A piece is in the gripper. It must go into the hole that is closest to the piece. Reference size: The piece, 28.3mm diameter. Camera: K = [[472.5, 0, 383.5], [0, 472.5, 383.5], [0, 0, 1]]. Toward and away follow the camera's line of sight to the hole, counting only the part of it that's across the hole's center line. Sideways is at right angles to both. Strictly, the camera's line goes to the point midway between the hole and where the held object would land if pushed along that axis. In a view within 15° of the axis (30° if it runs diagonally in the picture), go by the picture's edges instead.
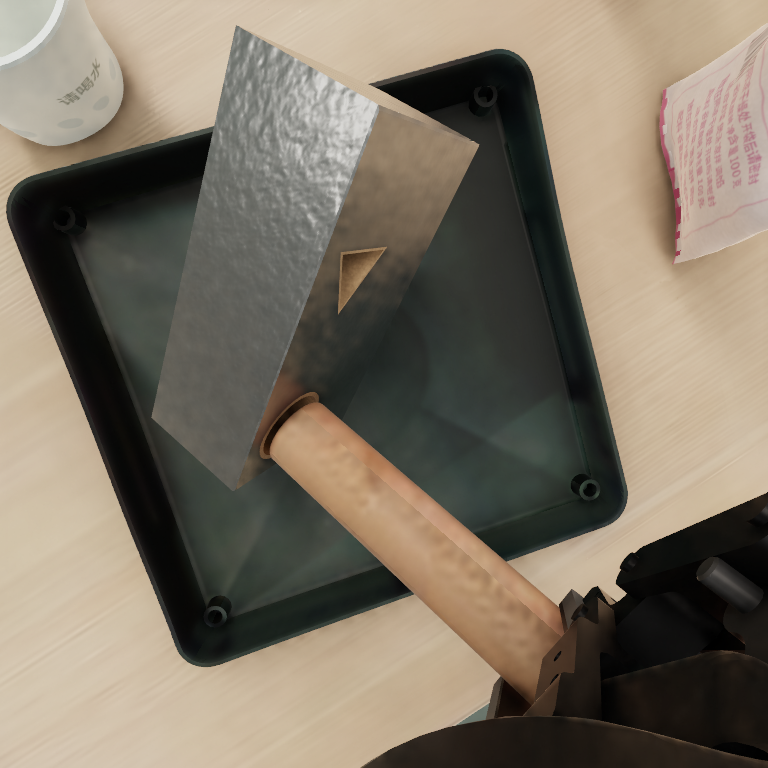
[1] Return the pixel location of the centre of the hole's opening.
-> (290, 425)
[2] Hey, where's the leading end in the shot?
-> (296, 429)
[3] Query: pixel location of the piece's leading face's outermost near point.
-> (284, 420)
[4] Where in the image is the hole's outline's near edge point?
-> (280, 417)
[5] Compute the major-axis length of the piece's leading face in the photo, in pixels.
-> 74 px
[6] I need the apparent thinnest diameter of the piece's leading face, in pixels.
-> 27 px
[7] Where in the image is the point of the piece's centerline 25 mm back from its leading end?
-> (341, 471)
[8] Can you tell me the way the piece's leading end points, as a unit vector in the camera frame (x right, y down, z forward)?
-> [-0.75, -0.59, 0.30]
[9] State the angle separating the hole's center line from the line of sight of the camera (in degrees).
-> 70.2 degrees
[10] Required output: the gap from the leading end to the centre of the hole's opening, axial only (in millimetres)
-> 4 mm
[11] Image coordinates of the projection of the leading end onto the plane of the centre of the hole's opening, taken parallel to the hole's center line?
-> (289, 424)
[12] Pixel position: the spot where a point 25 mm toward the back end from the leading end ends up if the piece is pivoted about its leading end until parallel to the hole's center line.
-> (344, 469)
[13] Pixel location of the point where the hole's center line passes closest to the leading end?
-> (297, 431)
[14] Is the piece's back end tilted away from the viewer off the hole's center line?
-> no
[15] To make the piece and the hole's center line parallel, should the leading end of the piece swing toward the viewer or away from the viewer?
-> toward
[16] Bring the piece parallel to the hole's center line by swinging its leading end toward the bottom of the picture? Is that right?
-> yes
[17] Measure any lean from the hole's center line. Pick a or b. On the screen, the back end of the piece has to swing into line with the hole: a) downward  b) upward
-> b
